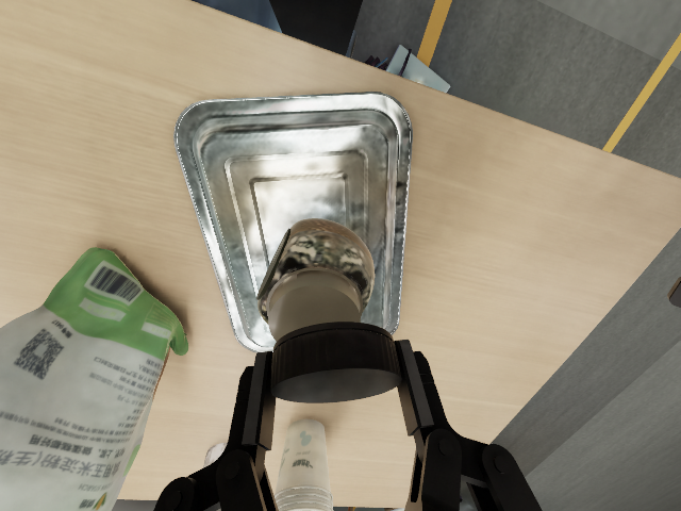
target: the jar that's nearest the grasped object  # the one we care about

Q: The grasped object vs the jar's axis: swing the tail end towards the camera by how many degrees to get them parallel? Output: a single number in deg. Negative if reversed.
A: 23
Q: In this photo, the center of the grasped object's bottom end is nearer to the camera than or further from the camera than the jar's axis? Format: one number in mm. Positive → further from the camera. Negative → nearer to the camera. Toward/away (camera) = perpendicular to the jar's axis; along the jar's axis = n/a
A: 0.1
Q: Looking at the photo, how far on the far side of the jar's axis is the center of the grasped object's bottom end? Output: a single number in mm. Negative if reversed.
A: 0.1
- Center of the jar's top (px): (315, 324)
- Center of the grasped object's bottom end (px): (334, 348)
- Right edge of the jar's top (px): (360, 322)
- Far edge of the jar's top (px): (316, 357)
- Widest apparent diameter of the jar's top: 93 px
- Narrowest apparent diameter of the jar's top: 72 px
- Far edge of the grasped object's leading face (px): (332, 367)
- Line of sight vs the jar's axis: 42°
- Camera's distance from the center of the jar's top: 15.6 cm
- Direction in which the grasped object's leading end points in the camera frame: [-0.08, -0.75, 0.65]
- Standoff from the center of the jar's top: 19.3 mm
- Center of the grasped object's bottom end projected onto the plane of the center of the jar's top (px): (332, 323)
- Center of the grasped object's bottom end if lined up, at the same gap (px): (314, 349)
